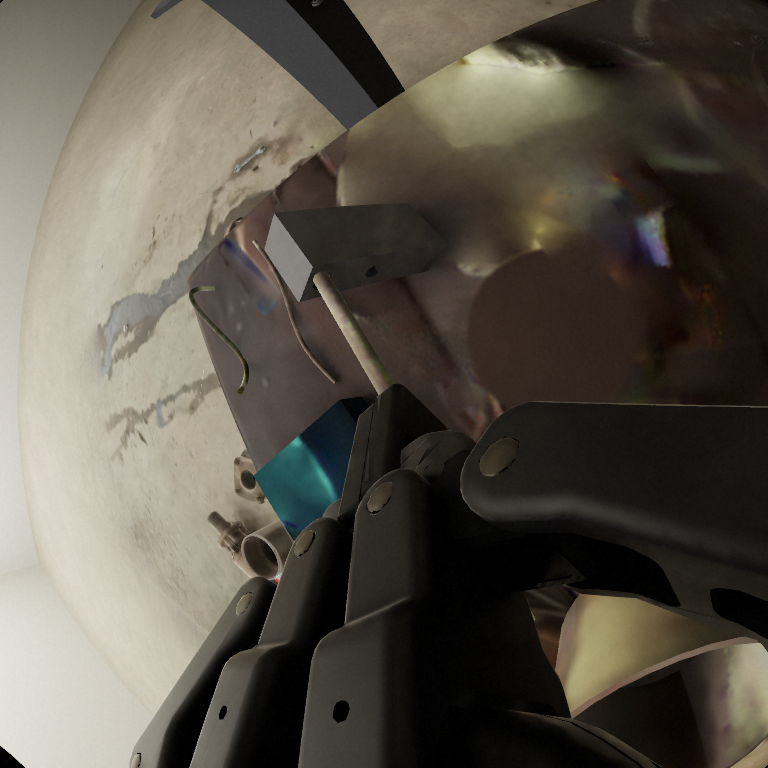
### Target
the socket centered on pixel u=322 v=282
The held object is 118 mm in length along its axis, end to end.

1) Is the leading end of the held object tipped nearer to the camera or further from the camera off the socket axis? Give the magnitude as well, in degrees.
Further, 10°

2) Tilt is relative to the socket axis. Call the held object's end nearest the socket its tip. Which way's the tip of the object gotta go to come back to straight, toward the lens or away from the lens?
Toward

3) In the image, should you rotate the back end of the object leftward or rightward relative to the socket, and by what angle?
Rightward, 4°

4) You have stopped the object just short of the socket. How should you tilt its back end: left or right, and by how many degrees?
Right, 4°

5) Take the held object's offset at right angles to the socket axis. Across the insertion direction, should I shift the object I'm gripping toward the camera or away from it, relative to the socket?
I should shift it away from the camera.

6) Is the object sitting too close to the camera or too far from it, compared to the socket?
Too close
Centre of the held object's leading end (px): (320, 277)
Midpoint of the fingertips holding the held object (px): (404, 422)
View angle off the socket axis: 60°
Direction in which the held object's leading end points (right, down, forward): [-0.47, -0.80, 0.38]
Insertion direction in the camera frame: [-0.56, -0.80, 0.21]
